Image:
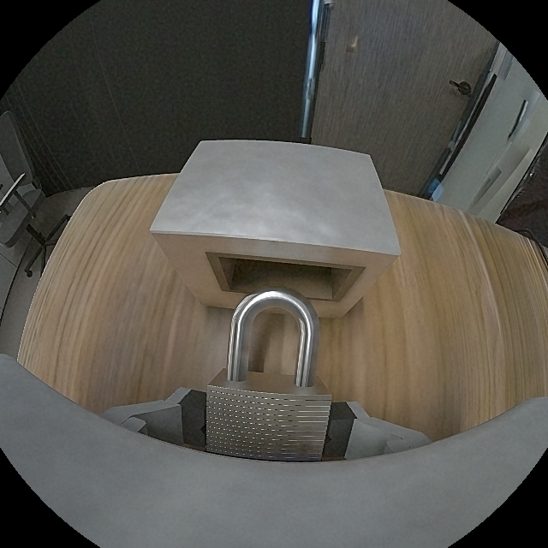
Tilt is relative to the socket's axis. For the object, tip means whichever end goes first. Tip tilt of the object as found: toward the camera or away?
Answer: As found, the tip is tilted 19° toward the camera.
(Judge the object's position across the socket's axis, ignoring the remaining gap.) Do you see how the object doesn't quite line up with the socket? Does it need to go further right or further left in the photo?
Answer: It needs to go further right.
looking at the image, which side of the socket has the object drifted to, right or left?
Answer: left
